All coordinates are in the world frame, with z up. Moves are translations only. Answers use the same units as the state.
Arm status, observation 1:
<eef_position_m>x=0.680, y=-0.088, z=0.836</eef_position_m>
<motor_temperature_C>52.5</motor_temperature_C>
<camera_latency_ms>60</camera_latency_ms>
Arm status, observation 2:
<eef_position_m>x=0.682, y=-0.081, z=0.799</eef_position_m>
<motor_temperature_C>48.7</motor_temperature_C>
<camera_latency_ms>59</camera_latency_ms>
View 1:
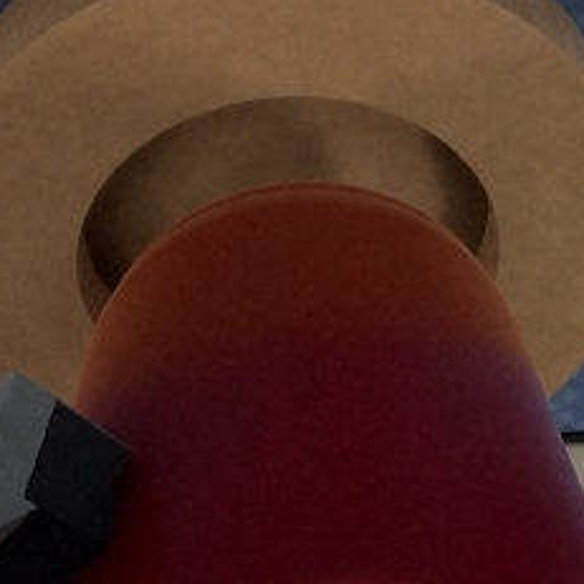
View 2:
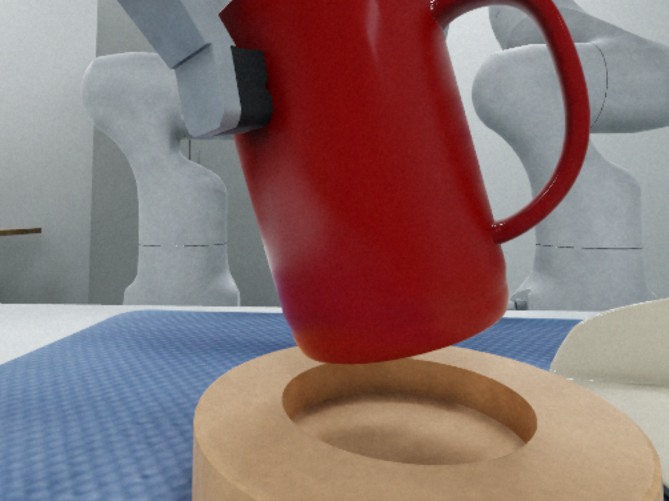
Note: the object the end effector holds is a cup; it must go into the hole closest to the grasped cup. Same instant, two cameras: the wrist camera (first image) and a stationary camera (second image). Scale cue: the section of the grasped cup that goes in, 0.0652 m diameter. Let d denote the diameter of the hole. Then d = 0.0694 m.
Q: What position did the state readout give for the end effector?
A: x=0.682, y=-0.081, z=0.799
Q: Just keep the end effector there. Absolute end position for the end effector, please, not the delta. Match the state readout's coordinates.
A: x=0.682, y=-0.081, z=0.799
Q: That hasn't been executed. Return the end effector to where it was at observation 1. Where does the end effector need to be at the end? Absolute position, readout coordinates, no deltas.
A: x=0.680, y=-0.088, z=0.836
